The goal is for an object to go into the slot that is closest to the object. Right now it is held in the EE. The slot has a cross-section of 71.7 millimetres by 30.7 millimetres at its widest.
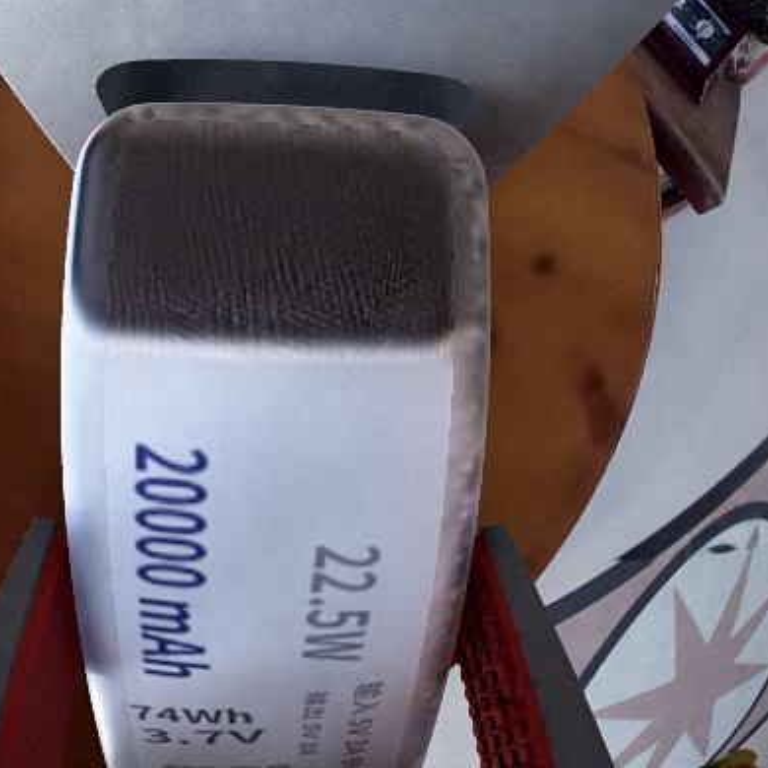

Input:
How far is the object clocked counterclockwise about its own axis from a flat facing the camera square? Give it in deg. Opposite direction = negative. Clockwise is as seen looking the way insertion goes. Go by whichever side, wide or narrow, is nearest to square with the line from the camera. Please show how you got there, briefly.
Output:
Across its leading end, its midline runs from (129, 121) to (435, 135)
Square to the camera, that would run from (130, 124) to (437, 133)
So it's rolled about 3° clockwise
=> -3
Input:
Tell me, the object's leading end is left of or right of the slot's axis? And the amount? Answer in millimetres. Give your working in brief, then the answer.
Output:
Leading end at (284, 124), slot at (286, 110)
Gap along the axis ≈ 4.6 mm
Pushed straight in, it lands at (284, 103)
Its miss has a component of 1.9 px left
Scale that way ≈ 5.32 px/mm
Offset = 1.9 / 5.32 = 0.4 mm
=> Left, 0.4 mm
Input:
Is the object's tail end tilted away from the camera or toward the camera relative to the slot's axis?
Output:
Away
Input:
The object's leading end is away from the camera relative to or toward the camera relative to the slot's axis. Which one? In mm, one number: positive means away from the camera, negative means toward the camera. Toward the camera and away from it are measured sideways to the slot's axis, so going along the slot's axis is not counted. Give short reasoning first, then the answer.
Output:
Leading end at (284, 124), slot at (286, 110)
Gap along the axis ≈ 4.6 mm
Pushed straight in, it lands at (284, 103)
Its miss has a component of 7.3 px toward the camera
Scale that way ≈ 2.84 px/mm
Offset = 7.3 / 2.84 = 2.6 mm
=> -2.6
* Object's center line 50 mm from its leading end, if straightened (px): (277, 412)
